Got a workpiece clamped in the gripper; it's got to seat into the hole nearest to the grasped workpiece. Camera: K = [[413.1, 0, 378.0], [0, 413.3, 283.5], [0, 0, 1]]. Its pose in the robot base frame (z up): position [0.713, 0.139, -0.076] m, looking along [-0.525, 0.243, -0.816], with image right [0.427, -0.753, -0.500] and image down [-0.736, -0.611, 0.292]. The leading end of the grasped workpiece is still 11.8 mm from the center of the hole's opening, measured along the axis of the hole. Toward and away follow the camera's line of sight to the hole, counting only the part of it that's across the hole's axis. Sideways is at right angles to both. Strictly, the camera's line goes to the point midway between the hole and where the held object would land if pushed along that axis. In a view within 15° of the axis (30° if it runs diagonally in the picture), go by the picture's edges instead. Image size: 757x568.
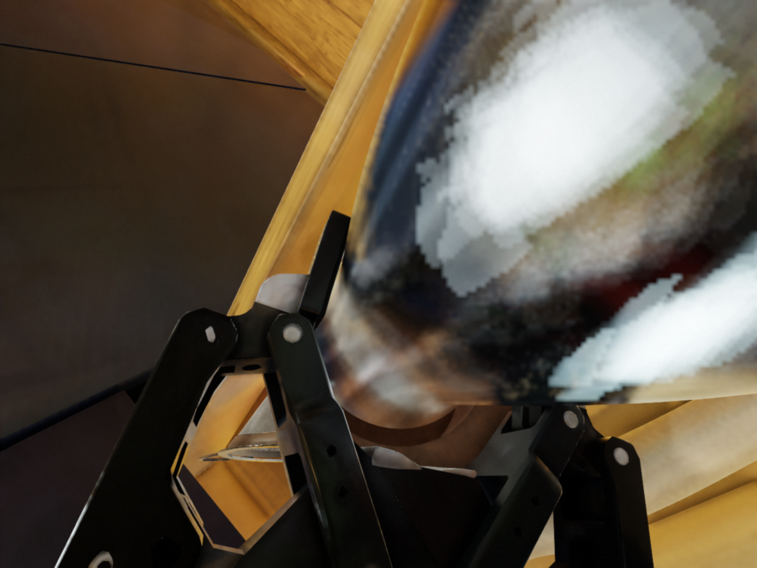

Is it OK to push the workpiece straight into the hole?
Not yet. Tilt the workpiece's back end 11° left and 4° away from the camera, pivoting on its leading end. Move the workpiece 3 mm right and 3 mm toward the camera. Then slide it straight in.
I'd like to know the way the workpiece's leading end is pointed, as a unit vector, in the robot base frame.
[-0.86, 0.21, -0.47]
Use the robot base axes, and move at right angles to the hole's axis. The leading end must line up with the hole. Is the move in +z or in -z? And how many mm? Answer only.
+z, 1 mm
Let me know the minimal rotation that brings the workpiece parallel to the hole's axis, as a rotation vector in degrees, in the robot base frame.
[-6, 1, 11]
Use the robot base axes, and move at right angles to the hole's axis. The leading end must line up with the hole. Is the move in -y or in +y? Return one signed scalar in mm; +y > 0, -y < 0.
-4
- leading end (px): x=399, y=331
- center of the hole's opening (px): x=398, y=350
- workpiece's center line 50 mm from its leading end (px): x=454, y=286
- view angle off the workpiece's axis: 25°
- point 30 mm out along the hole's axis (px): x=414, y=319
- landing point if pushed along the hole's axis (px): x=394, y=342
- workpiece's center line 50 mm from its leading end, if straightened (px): x=430, y=262
